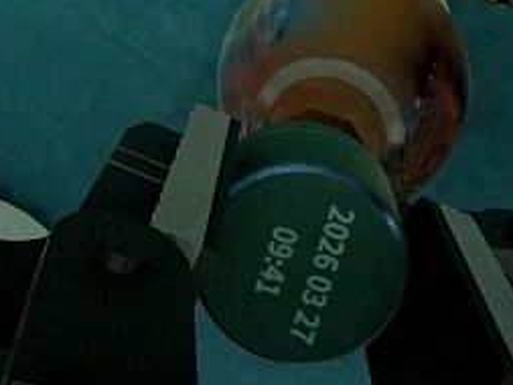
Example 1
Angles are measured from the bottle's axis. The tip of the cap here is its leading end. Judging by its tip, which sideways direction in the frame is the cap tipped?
Left

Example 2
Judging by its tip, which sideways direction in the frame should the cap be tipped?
Right

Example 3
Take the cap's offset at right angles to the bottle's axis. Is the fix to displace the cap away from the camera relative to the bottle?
Yes
